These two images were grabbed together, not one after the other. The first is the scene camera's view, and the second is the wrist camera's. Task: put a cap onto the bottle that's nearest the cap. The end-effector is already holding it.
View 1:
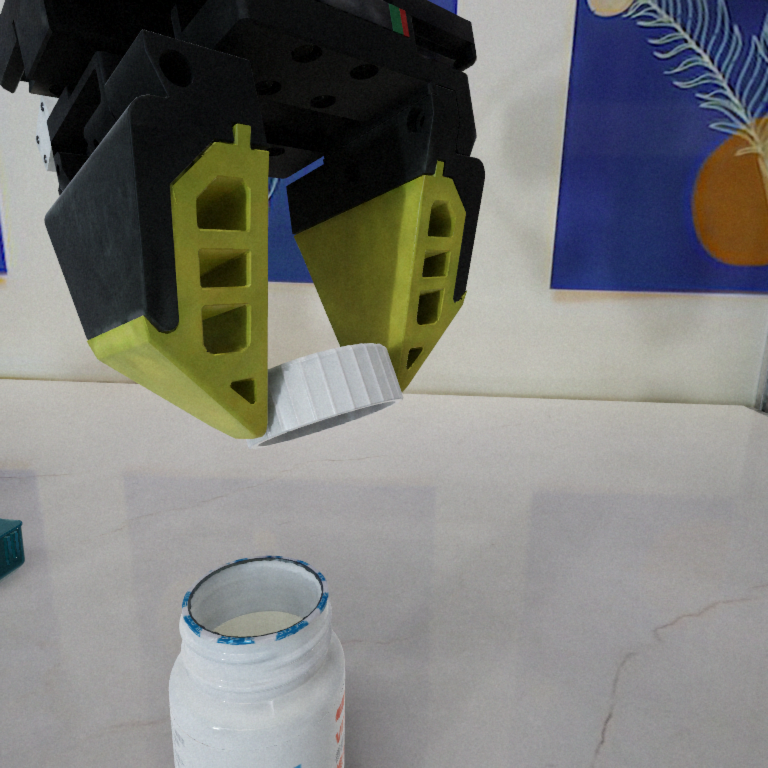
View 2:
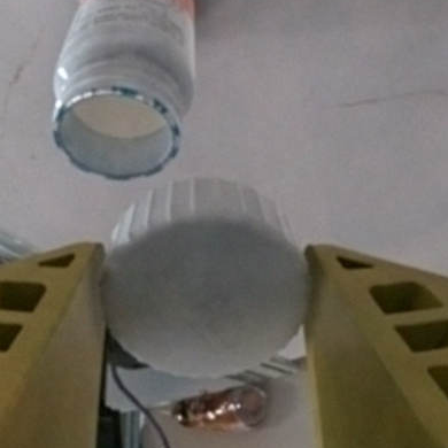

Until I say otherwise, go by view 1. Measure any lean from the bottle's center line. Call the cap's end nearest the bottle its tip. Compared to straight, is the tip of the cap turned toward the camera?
Yes
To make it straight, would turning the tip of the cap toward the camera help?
No
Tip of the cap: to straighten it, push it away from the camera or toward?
Away
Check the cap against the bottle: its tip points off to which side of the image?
Right
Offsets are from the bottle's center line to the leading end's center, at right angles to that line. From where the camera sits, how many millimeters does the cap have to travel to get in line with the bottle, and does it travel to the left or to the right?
18.6 mm, to the left
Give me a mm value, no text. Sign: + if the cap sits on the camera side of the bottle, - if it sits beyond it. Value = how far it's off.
-13.6
